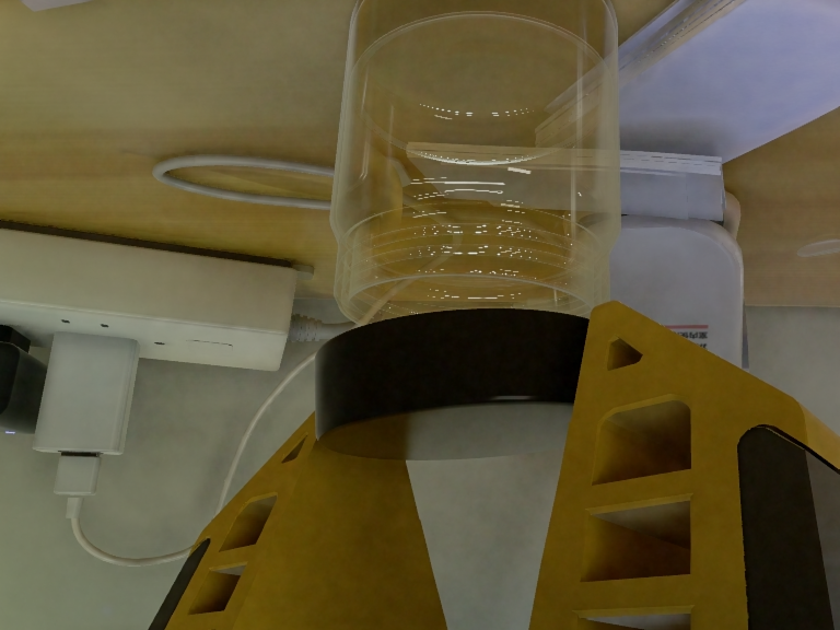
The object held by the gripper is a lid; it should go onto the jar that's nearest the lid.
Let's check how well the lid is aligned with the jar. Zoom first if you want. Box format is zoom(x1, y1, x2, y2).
zoom(190, 70, 700, 580)
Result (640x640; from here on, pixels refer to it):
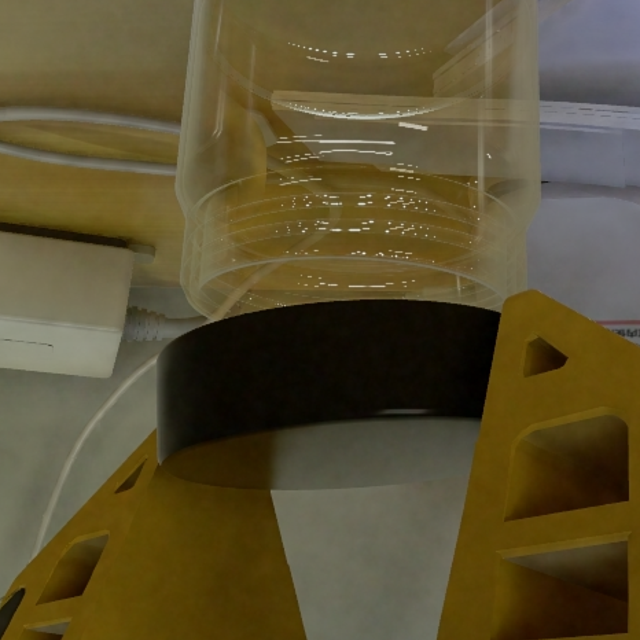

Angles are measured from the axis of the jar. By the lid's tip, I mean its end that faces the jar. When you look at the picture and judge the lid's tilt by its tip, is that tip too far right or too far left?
The tip is too far left.

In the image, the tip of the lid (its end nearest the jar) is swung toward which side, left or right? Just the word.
left

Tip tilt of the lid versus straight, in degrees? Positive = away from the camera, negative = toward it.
+3.5°

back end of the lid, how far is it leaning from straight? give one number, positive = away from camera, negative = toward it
-3.5°

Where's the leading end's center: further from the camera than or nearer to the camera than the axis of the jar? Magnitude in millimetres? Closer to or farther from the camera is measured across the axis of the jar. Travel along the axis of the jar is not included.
0 mm

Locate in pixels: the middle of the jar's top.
(349, 309)

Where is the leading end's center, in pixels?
(347, 356)

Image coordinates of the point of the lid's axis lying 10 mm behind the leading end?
(353, 431)

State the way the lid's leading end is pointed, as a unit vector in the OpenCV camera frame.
[-0.06, -0.94, 0.34]

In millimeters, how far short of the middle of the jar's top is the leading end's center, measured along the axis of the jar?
7 mm

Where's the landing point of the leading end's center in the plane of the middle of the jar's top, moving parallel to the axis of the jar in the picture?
(349, 308)

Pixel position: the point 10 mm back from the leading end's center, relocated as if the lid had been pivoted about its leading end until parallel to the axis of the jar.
(343, 432)
